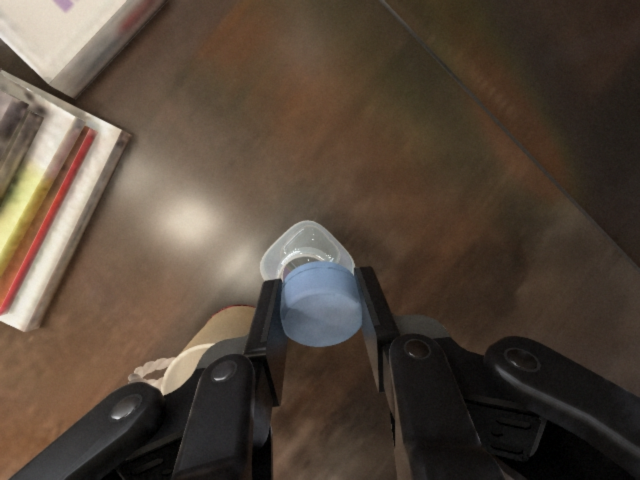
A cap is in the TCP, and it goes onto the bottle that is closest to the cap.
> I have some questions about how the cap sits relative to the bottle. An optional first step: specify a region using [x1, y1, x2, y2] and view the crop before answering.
[250, 230, 410, 390]
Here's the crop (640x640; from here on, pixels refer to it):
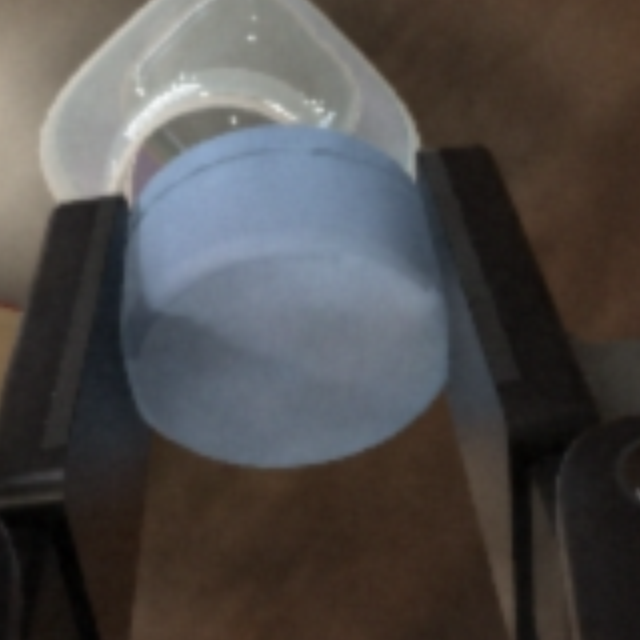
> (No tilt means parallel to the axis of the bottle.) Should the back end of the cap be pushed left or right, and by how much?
Left, 3°
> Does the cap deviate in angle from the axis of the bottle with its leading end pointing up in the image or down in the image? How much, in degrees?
up, 31°
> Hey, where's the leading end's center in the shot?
(278, 242)
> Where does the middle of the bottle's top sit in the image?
(221, 215)
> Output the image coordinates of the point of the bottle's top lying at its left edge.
(104, 215)
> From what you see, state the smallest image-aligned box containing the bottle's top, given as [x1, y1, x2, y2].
[106, 101, 335, 328]
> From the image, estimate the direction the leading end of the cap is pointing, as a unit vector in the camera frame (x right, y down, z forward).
[-0.07, -0.54, 0.84]
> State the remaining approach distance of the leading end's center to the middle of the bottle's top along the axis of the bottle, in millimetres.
Unclear when looking along the axis: about 8 to 21 mm. A look from the side would settle it.
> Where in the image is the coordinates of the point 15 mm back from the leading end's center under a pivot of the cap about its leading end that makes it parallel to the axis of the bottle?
(282, 283)
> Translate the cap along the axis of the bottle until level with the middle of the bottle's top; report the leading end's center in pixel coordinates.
(275, 212)
